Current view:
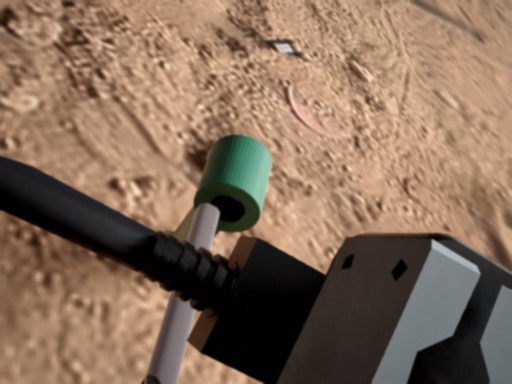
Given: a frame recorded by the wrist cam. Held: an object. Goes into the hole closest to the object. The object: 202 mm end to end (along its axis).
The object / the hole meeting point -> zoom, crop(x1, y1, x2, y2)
crop(140, 150, 260, 270)
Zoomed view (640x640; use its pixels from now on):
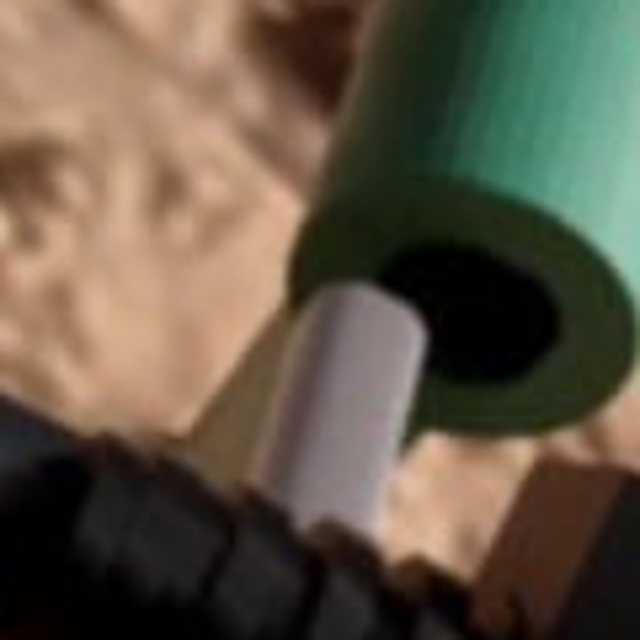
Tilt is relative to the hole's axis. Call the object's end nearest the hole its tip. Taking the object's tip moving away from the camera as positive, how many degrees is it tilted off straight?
4°
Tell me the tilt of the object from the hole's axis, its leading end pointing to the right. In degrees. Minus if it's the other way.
-1
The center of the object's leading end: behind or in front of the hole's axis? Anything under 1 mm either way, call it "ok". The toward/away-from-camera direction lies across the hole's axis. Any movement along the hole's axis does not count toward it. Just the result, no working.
In front
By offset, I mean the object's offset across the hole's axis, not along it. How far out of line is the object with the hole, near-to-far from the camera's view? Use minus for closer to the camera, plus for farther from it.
-3.3 mm
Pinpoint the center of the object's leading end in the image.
(361, 331)
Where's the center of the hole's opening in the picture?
(462, 316)
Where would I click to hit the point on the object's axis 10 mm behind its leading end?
(336, 419)
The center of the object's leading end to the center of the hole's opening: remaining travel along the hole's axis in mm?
7.7 mm
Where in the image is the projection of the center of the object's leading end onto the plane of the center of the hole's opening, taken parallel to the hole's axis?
(382, 262)
